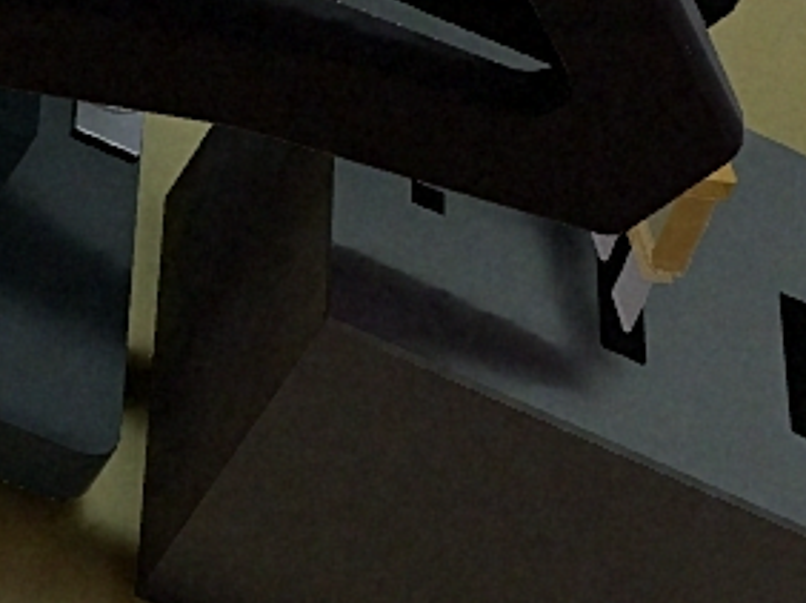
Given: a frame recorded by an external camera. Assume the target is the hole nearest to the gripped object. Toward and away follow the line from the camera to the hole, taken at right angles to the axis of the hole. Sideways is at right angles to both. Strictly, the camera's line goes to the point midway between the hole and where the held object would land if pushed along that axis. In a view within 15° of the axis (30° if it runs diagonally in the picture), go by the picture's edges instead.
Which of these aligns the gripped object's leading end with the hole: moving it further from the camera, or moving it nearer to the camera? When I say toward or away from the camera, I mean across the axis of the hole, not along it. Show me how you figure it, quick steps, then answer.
Bottom at [609, 277], hole at [620, 285]
Gap along the axis ≈ 1.7 mm
Pushed straight in, it lands at [598, 291]
Its miss has a component of 18.0 px nearer to the camera
Scale that way ≈ 6.24 px/mm
Offset = 18.0 / 6.24 = 2.9 mm
So: Further
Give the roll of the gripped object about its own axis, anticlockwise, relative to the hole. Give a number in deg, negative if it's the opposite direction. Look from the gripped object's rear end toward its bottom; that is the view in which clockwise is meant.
11
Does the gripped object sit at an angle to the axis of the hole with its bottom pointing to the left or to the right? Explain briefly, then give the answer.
Bottom at [609, 277]
10 mm back along its center line: [651, 183]
If it were straight, that would be at [672, 191]
The difference has a component of 21.5 px to the left
At about 12.41 px/mm, that's 21.5 / 12.41 = 1.7 mm
Its rear end leans asin(1.7 / 10) = 10° that way, so its bottom points to the right
So: Right
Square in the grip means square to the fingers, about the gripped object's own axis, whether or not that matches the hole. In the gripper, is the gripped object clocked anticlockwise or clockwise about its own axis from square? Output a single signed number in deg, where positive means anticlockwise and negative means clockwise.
13
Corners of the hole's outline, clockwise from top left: [594, 205], [639, 226], [646, 366], [600, 345]
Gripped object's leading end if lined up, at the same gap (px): [630, 271]
